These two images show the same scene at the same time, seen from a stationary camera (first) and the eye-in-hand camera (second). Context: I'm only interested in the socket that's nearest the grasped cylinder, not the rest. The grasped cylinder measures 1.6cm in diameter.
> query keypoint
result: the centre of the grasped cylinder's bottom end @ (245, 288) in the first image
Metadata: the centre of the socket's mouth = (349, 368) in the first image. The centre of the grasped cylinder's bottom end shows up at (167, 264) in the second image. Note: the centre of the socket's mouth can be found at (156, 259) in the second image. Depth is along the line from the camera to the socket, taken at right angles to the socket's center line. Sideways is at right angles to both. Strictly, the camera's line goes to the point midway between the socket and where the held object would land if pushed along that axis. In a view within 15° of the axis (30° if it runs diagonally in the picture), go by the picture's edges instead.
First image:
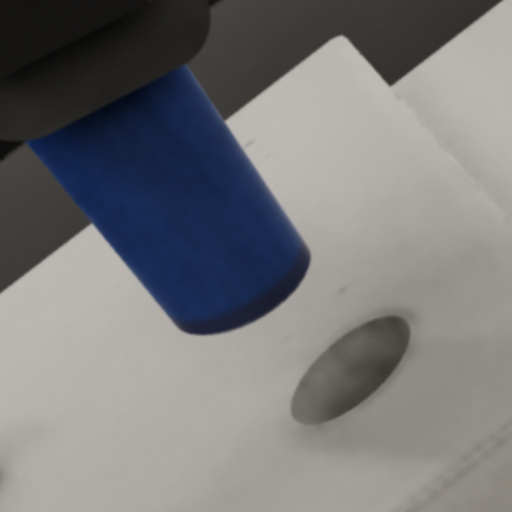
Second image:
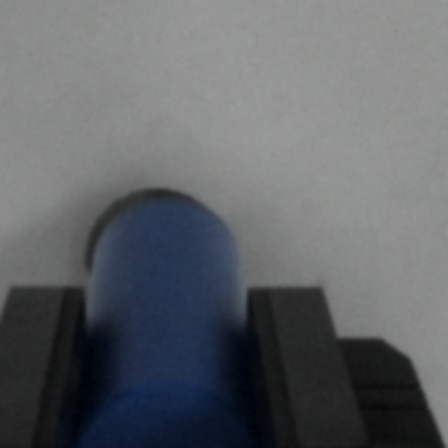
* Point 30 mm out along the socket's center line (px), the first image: (140, 156)
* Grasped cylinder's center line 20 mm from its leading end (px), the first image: (120, 120)
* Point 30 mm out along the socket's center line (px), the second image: (182, 312)
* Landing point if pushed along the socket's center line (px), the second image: (155, 243)
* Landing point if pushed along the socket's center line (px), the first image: (335, 379)
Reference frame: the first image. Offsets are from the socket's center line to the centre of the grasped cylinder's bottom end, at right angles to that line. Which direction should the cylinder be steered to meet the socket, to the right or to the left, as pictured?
It should be steered to the right.
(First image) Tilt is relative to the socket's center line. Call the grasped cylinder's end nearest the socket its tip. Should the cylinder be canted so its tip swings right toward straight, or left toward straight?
Right
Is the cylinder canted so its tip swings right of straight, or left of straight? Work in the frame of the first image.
Left
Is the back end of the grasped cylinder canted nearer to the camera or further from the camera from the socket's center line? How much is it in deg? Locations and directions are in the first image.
Nearer, 6.9°
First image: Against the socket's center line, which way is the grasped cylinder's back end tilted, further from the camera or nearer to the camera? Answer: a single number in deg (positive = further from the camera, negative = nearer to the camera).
-6.9
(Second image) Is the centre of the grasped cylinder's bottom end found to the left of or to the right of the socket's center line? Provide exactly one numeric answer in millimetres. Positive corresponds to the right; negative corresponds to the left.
0
